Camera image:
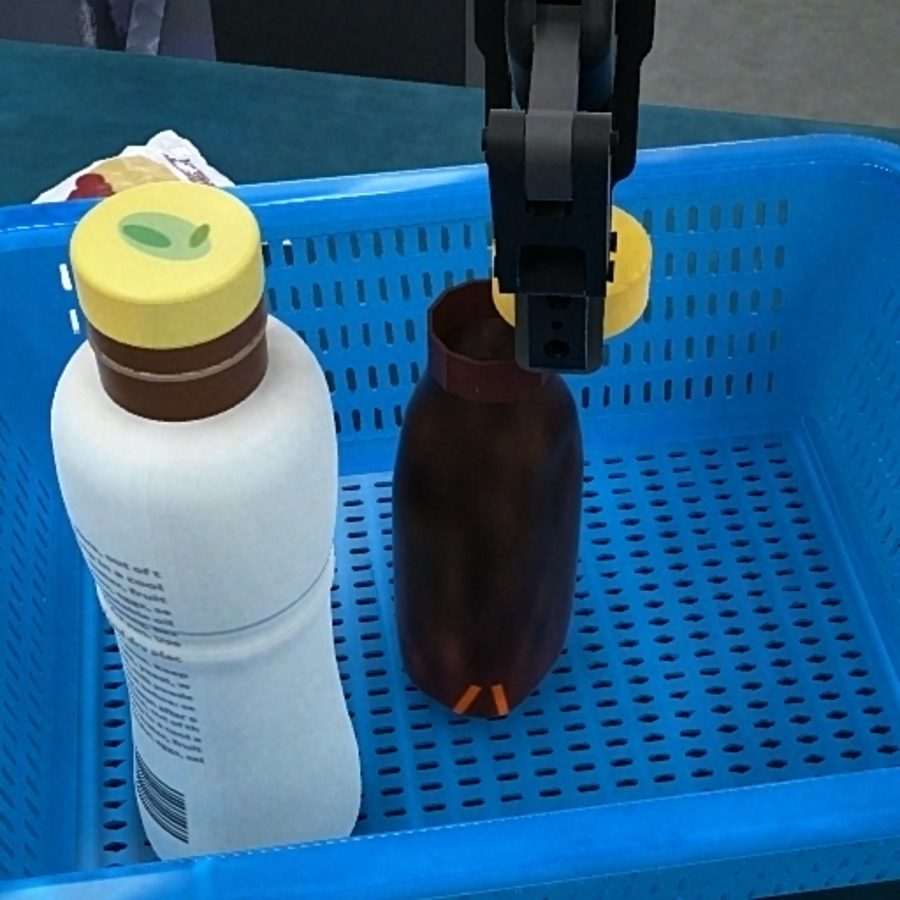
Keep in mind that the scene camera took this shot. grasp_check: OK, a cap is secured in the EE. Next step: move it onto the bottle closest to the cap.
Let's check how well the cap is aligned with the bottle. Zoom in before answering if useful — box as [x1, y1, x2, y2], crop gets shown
[300, 70, 780, 550]
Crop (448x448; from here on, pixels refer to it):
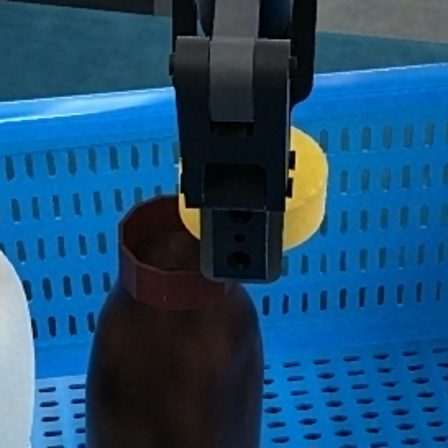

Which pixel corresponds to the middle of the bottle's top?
(178, 233)

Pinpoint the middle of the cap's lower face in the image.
(251, 206)

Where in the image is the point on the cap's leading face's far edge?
(252, 160)

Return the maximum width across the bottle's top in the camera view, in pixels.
123 px

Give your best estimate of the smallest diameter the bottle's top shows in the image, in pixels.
81 px

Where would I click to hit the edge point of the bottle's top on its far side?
(181, 193)

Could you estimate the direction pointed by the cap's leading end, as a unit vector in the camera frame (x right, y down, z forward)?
[0.02, 0.70, 0.72]

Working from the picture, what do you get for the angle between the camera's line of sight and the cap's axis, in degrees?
49.4°

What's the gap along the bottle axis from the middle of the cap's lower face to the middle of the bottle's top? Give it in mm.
7.3 mm

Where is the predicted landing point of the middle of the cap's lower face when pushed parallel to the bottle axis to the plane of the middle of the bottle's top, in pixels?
(250, 226)

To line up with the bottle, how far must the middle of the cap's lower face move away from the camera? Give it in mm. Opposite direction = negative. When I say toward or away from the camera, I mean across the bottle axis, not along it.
-4.2

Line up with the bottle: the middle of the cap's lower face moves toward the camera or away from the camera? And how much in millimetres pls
toward, 4.2 mm
